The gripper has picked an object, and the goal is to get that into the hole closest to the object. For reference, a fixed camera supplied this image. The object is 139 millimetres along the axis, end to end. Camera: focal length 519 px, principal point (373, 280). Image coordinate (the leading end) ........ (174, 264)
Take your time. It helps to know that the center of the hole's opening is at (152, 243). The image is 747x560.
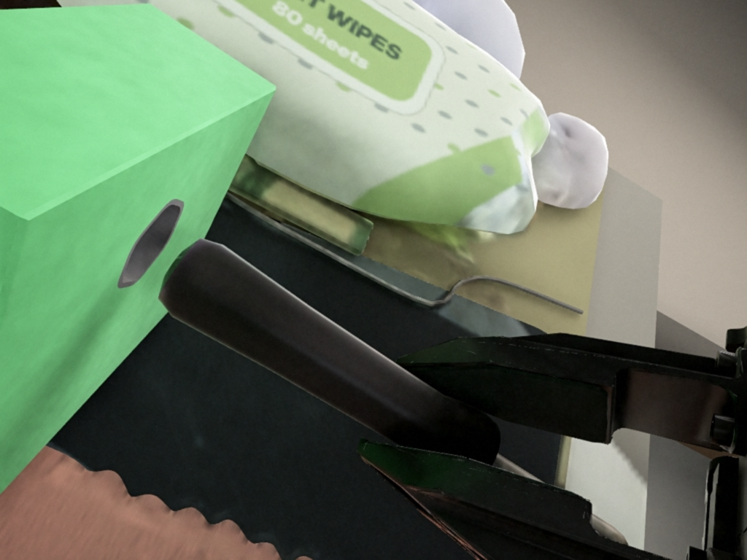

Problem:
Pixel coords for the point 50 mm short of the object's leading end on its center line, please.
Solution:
(360, 381)
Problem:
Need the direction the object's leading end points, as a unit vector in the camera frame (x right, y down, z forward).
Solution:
[-0.81, -0.55, -0.20]
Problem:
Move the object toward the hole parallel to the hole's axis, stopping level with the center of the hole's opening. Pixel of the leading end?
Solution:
(147, 248)
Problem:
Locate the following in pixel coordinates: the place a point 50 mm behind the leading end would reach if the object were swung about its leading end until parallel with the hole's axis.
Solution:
(367, 377)
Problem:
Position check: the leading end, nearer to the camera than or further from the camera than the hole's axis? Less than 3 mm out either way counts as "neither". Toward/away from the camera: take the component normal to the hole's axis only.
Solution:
neither
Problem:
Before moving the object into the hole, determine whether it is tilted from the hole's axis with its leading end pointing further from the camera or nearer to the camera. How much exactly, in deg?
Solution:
Nearer, 4.0 degrees
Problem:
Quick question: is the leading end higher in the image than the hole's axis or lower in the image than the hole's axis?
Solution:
Lower
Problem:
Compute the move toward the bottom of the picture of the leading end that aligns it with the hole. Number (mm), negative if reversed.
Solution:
-1.6
